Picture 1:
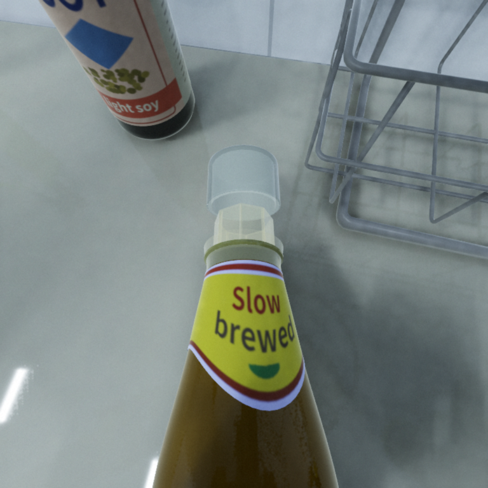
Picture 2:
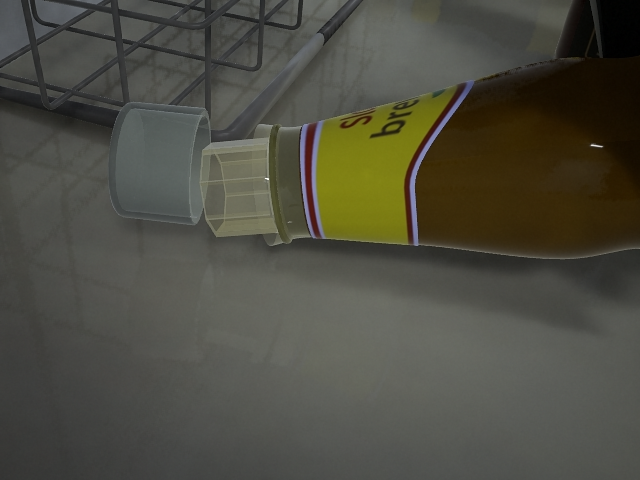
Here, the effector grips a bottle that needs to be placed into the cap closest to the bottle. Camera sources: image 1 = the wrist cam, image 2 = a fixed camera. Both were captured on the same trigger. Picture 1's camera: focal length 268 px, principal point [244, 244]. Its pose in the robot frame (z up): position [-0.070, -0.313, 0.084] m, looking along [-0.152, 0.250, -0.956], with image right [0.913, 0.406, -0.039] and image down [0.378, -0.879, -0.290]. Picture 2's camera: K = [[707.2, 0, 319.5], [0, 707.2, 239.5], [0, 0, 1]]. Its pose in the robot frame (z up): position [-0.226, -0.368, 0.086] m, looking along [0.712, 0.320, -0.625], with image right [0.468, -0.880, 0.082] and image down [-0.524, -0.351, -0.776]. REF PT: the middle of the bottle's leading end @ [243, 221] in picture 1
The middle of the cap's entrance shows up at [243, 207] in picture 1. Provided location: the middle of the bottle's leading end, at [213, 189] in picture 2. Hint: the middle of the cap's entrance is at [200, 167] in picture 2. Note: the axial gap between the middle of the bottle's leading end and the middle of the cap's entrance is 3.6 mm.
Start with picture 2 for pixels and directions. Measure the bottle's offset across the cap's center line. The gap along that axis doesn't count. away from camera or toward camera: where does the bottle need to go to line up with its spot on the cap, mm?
toward camera, 4 mm

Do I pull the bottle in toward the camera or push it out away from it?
Pull it in toward the camera, 4 mm.

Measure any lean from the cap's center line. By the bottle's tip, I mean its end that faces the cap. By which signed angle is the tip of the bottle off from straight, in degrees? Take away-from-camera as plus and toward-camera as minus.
+7°
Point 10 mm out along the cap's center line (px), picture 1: [243, 229]
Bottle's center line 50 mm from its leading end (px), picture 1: [244, 335]
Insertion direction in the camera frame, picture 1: [-0.01, -0.96, 0.29]
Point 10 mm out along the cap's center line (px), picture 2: [237, 171]
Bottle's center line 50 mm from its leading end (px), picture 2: [393, 174]
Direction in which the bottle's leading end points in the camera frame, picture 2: [-0.99, 0.07, 0.13]
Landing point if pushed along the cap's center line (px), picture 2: [200, 188]
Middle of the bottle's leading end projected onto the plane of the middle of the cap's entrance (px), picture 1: [243, 213]
